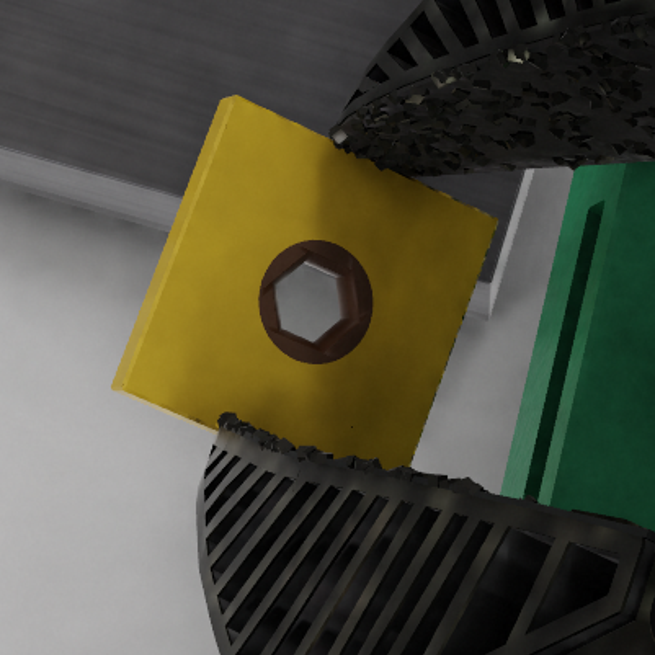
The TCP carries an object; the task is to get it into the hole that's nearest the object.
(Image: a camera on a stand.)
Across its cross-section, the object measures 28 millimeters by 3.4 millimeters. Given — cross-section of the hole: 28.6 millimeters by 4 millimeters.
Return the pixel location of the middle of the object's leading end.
(441, 362)

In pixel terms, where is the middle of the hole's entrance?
(563, 353)

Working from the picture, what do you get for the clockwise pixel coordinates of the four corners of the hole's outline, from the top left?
(588, 208), (606, 198), (536, 505), (520, 510)

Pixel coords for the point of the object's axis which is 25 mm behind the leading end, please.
(201, 254)

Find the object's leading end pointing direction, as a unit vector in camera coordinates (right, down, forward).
[0.88, 0.39, 0.28]

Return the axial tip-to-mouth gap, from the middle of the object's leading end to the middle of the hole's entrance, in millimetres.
8.8 mm

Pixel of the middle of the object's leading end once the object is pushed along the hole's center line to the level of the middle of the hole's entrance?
(531, 390)

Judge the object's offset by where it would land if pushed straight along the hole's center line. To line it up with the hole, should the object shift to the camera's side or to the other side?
the camera's side

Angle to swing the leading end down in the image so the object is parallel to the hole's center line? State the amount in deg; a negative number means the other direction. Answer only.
-6.4

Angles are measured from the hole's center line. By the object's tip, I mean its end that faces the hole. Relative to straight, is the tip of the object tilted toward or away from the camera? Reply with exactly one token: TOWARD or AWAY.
AWAY

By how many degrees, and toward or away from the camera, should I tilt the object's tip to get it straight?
8.3 degrees, toward the camera.

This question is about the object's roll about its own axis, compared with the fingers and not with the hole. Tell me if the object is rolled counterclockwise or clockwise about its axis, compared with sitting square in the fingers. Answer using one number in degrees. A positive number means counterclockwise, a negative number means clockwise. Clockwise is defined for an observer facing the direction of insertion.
-1.5

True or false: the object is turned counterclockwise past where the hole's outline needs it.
False

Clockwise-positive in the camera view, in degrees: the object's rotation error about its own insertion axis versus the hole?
5.8°

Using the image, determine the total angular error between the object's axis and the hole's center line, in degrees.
10.4 degrees
